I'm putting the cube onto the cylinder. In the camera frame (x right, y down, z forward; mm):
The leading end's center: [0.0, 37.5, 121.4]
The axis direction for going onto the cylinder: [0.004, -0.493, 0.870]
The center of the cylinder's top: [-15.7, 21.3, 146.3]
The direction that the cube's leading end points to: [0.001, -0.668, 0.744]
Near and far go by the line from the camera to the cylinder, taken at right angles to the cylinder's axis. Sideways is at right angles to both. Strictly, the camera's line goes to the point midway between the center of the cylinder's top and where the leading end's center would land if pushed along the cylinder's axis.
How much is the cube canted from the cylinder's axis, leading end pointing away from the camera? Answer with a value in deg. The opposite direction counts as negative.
-12
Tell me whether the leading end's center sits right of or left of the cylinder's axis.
right
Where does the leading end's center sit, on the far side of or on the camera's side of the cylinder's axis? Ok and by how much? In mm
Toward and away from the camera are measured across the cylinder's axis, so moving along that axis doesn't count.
0 mm
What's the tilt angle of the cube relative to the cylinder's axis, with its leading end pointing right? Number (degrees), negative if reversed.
-1
